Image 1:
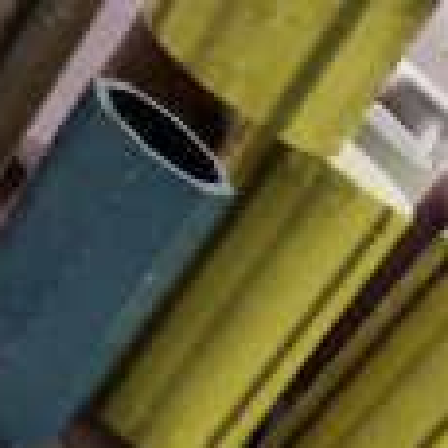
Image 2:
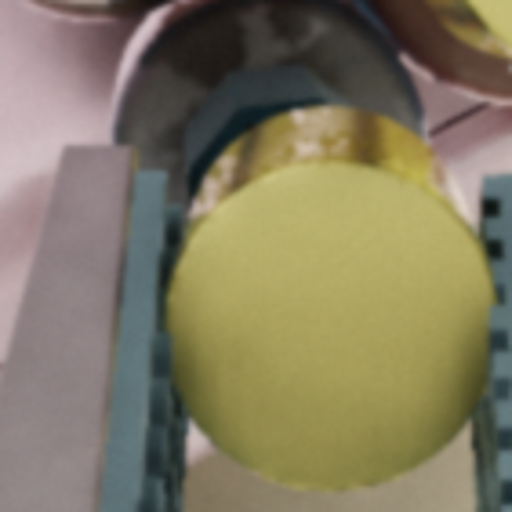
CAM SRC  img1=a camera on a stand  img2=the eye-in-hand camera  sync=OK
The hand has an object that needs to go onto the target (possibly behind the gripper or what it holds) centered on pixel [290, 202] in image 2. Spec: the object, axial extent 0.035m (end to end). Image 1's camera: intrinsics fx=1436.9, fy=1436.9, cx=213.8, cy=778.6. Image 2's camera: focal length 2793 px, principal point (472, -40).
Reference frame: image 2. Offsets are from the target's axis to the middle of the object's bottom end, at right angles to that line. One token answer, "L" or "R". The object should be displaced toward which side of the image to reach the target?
L
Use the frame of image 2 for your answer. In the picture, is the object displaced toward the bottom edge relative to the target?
Yes
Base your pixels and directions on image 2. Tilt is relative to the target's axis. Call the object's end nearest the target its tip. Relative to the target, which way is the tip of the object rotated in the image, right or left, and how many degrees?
Right, 3 degrees
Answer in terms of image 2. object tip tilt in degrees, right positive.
3
